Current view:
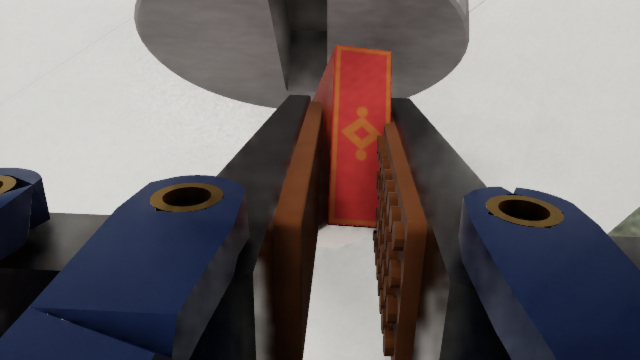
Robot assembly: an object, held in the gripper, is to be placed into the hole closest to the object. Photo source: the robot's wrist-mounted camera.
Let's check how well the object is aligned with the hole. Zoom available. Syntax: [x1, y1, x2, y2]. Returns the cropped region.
[240, 0, 560, 320]
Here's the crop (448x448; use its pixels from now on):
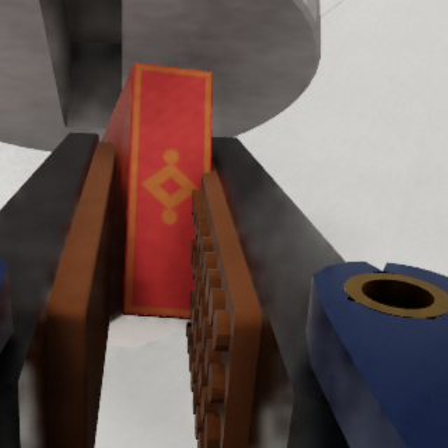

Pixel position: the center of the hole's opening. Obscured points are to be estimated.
[88, 75]

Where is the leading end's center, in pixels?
[139, 130]

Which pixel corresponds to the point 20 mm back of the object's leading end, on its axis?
[133, 255]

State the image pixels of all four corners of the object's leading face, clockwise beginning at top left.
[133, 60], [213, 70], [142, 177], [87, 171]

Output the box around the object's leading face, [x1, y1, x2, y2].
[87, 60, 213, 177]

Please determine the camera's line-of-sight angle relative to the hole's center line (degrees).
62

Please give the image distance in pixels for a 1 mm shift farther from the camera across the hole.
2.8

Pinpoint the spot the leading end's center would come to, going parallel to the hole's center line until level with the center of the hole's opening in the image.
[141, 57]

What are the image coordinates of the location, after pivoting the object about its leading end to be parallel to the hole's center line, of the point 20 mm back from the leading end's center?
[134, 255]

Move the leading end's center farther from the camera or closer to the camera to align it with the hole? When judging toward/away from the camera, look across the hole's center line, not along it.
Farther

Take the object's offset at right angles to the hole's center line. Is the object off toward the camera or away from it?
toward

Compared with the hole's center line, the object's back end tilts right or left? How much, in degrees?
0°

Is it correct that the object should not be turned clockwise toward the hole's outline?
Yes

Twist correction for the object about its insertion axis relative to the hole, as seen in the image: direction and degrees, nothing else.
counterclockwise 10°

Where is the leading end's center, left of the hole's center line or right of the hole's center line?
Right

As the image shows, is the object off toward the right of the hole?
Yes

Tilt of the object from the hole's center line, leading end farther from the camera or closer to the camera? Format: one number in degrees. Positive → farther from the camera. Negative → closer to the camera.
-1
